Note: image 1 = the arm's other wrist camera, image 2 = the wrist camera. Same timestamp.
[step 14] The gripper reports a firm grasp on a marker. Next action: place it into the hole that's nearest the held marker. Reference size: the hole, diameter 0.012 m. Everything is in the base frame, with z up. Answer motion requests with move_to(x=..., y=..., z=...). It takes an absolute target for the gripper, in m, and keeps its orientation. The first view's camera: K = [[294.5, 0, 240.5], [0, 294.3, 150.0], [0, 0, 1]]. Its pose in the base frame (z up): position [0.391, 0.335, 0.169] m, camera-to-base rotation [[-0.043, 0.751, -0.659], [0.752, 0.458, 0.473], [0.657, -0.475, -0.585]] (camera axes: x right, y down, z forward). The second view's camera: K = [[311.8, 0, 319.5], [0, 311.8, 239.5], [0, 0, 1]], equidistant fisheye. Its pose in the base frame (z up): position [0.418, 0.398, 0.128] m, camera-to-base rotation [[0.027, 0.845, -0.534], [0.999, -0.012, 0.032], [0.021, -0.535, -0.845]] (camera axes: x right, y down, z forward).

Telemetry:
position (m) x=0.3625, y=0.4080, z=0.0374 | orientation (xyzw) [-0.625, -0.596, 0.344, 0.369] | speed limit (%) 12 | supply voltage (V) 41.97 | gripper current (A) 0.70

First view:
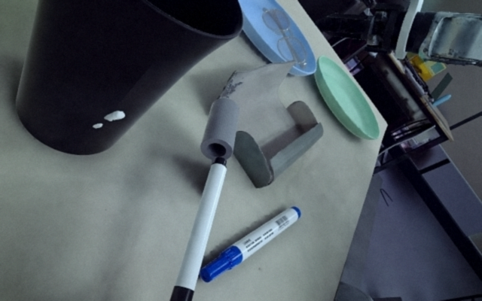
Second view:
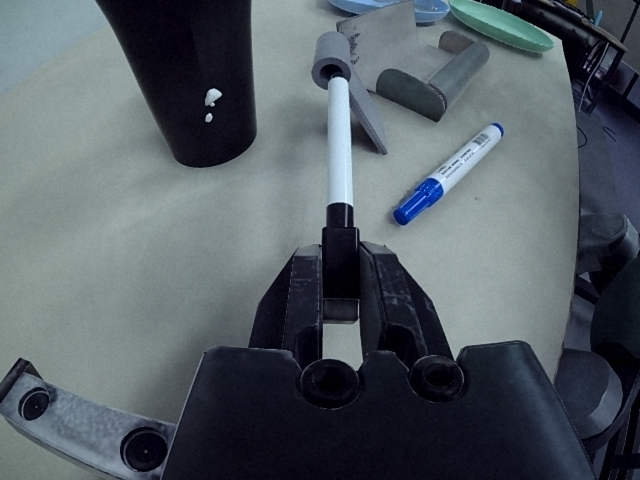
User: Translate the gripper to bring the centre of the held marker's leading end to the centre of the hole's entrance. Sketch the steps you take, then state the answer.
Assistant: Now at x=0.3625, y=0.4080, z=0.0374
Move by x=-0.0077, y=-0.0027, z=-0.0023
x: 0.3625 - 0.0077 = 0.3548
y: 0.4080 - 0.0027 = 0.4053
z: 0.0374 - 0.0023 = 0.0351
=> move_to(x=0.3548, y=0.4053, z=0.0351)
